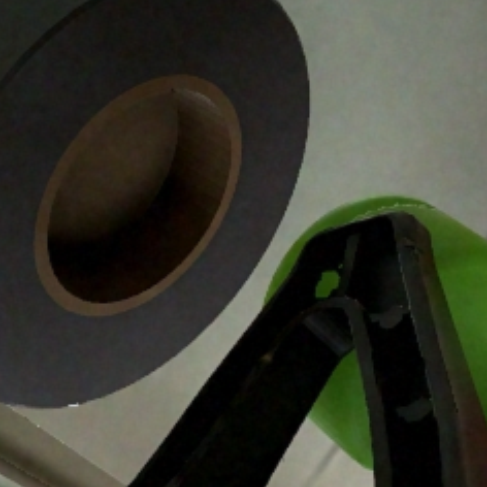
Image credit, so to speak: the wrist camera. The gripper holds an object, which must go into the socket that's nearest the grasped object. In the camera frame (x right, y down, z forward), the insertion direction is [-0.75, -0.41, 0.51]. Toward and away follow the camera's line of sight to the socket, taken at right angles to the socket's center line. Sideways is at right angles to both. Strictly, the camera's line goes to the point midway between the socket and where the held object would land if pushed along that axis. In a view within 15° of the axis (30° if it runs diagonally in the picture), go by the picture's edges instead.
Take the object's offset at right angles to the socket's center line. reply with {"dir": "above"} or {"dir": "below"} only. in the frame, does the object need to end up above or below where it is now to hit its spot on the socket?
{"dir": "below"}
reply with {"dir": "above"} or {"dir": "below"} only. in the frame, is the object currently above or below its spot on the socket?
{"dir": "above"}
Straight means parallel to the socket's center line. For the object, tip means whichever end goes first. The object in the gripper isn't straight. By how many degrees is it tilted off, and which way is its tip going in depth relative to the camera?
21°, tip away from the camera
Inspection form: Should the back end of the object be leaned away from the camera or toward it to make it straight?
The back end should be leaned 21° away from the camera.
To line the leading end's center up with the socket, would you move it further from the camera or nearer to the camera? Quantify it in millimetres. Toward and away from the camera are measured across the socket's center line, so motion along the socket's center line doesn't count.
2.8 mm nearer
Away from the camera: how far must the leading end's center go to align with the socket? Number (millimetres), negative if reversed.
-2.8
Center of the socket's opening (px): x=145, y=198
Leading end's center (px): x=364, y=304
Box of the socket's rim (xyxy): [47, 88, 230, 302]
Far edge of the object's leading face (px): x=435, y=353
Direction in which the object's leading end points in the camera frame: [-0.53, -0.31, 0.79]
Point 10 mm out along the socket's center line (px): x=194, y=230
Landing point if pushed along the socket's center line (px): x=171, y=182
